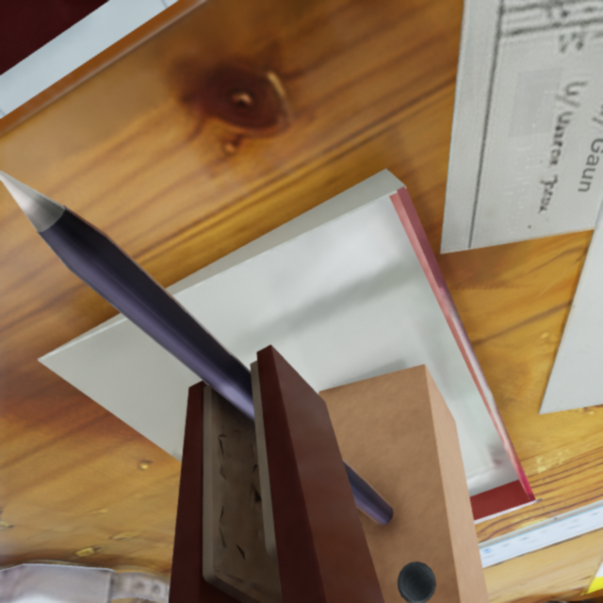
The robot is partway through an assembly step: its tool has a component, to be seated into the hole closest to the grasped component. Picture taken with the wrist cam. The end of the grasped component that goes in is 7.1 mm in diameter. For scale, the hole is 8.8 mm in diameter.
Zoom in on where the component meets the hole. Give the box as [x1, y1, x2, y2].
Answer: [260, 333, 530, 603]
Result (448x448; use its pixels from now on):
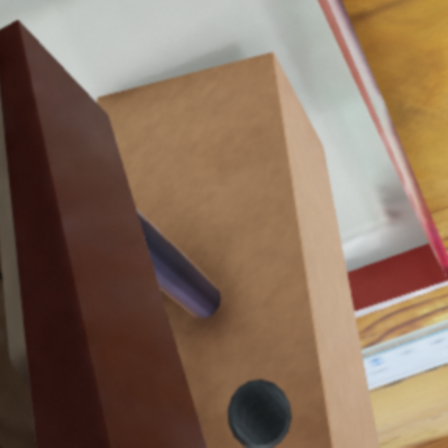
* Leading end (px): [206, 301]
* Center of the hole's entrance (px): [259, 414]
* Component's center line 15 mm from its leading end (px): [169, 269]

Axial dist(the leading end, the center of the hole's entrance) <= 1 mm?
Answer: Yes
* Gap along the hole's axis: 1 mm
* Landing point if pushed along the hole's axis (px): [207, 303]
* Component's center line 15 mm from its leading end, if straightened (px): [173, 264]

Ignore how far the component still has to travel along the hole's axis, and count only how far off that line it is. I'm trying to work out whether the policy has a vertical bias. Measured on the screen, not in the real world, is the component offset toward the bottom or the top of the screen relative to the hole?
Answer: Top

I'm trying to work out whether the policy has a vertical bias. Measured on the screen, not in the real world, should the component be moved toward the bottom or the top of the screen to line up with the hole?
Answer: Bottom

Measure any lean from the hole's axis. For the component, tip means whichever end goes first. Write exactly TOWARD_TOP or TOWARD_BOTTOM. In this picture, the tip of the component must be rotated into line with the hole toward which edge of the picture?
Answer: TOWARD_BOTTOM

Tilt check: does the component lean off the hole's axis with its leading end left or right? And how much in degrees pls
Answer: 3° right

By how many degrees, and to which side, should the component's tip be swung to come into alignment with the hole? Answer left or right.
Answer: 3 degrees, left
